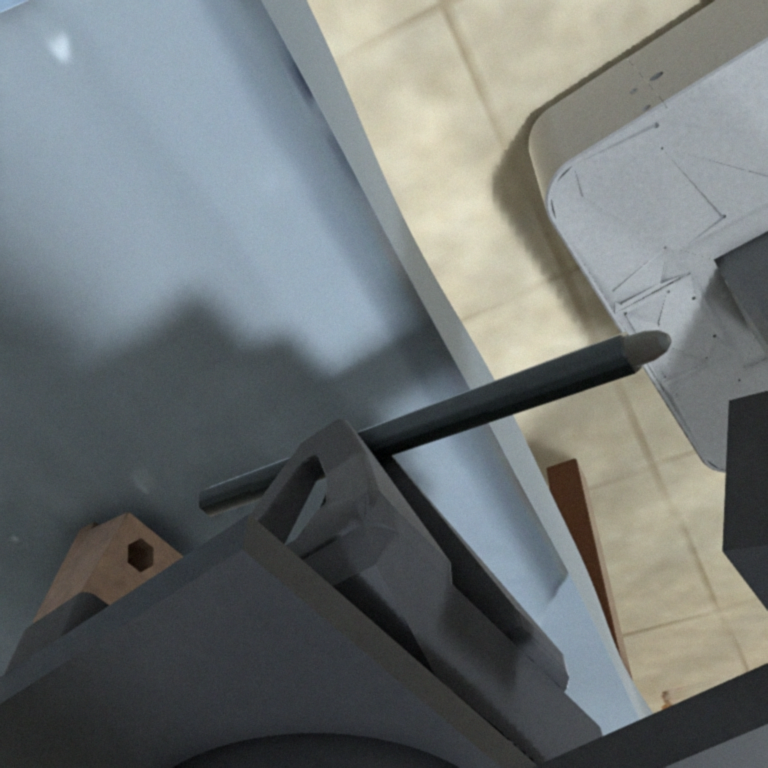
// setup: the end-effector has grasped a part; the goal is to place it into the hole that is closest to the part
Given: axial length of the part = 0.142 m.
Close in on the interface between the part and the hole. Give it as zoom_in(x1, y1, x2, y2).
zoom_in(60, 400, 310, 650)
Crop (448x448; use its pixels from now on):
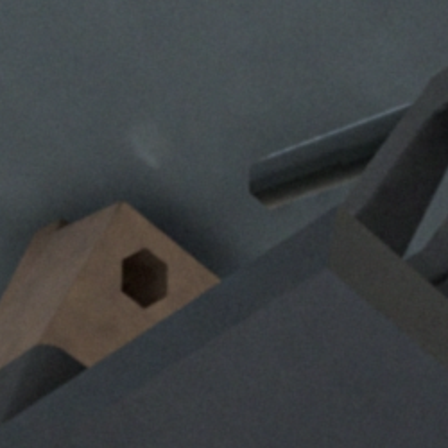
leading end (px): [267, 183]
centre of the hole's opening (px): [144, 278]
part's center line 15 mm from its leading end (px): [324, 162]
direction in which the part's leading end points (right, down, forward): [-0.74, 0.30, 0.61]

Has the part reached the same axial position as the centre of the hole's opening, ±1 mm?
no
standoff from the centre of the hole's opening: 42 mm
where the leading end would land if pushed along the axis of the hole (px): [116, 249]

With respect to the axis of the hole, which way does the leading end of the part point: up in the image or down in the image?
up

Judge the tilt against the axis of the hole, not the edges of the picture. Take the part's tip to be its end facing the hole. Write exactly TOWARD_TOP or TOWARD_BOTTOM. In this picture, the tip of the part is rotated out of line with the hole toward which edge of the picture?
TOWARD_TOP

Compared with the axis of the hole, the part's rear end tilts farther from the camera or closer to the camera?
closer

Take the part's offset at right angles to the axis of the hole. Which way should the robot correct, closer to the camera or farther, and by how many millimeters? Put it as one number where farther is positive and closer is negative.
+3 mm

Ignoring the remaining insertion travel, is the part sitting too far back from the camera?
No.
